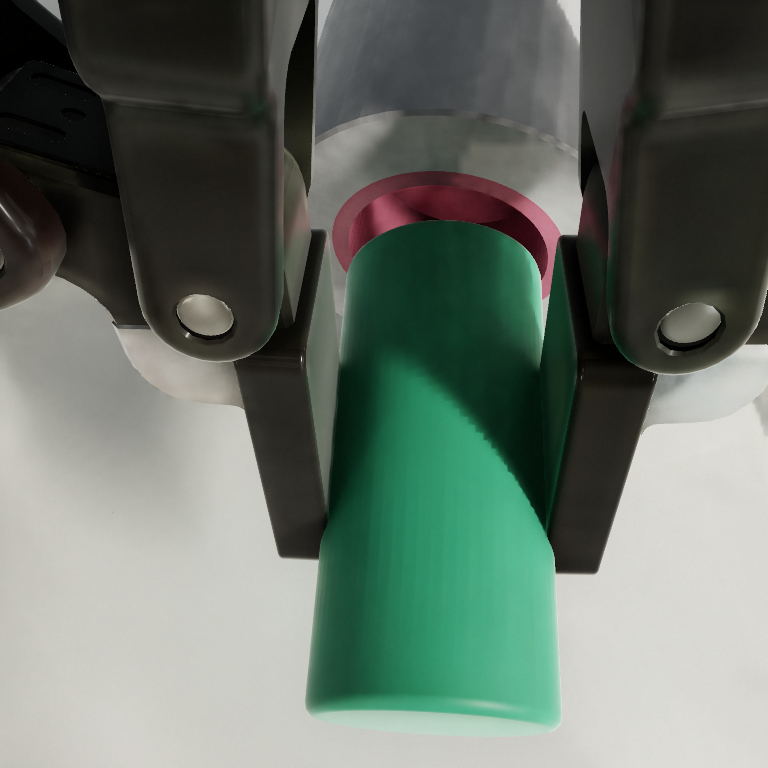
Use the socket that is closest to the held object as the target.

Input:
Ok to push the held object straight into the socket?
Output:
Not yet. Swing the held object's back end 6° to the left, pivoting on its leading end. Then slide it straight in.
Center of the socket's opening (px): (446, 256)
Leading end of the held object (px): (443, 279)
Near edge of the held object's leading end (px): (453, 215)
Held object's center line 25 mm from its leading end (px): (439, 430)
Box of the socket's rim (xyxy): [349, 185, 548, 313]
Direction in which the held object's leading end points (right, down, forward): [0.06, -0.88, 0.48]
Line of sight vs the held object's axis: 54°
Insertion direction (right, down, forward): [0.17, -0.87, 0.47]
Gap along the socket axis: 4 mm
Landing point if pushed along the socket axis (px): (446, 256)
